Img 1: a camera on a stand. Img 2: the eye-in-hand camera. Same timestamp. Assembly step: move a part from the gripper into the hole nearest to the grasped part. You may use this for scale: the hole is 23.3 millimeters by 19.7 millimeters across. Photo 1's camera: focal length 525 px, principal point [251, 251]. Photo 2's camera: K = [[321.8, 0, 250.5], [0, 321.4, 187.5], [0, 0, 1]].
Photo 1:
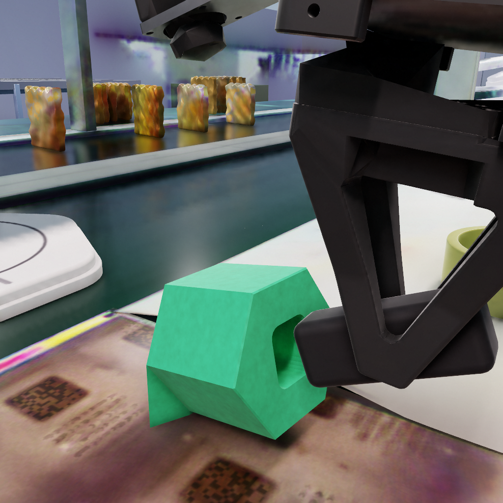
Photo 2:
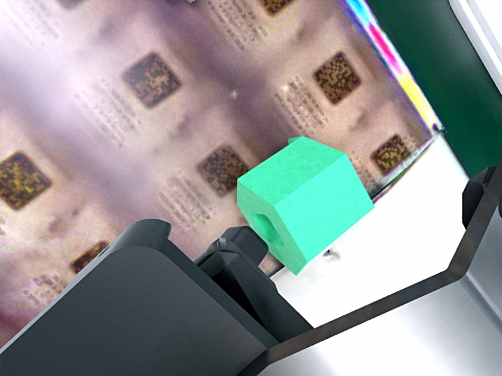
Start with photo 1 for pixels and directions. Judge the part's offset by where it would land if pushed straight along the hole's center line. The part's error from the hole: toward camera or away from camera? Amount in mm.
Toward camera, 5 mm.
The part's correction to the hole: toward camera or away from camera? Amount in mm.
Away from camera, 5 mm.
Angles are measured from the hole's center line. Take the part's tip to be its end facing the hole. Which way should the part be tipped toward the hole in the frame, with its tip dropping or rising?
rising
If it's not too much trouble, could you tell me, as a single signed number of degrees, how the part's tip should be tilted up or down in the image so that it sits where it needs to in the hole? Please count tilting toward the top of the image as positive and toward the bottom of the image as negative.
+15°
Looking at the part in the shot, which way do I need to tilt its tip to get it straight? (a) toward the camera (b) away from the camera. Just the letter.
b
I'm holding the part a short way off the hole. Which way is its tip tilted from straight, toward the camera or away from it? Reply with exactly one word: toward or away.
toward
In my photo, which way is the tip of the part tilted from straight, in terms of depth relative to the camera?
Toward the camera
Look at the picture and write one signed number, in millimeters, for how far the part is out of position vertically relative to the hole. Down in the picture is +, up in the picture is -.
-2 mm
